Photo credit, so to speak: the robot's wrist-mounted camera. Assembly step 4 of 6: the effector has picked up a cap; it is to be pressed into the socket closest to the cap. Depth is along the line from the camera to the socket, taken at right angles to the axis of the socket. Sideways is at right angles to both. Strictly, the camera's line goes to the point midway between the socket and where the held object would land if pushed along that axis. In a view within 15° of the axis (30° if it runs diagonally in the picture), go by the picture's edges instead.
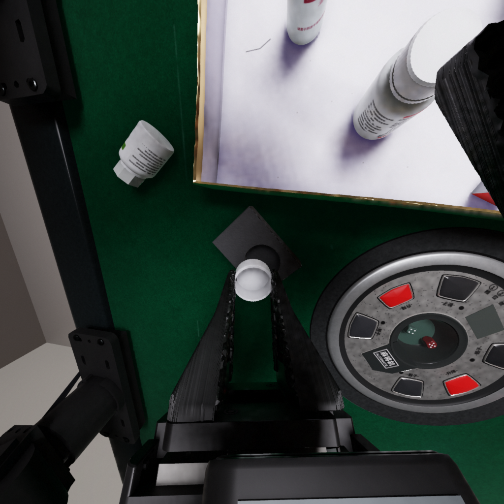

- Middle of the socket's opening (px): (261, 262)
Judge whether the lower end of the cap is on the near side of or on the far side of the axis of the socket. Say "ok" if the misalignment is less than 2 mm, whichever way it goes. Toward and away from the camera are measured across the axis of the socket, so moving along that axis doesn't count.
Far side
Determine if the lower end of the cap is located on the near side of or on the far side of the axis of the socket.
Far side
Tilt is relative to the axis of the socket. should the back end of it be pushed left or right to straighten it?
left
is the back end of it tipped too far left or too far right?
right
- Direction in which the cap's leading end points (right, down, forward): [0.00, -0.30, 0.95]
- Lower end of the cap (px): (252, 275)
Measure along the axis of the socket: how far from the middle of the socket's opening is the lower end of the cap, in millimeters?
Hard to tell from this far: about 17 to 35 mm. A closer look would settle it.
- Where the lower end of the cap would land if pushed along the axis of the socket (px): (258, 264)
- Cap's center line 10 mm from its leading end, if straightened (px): (250, 279)
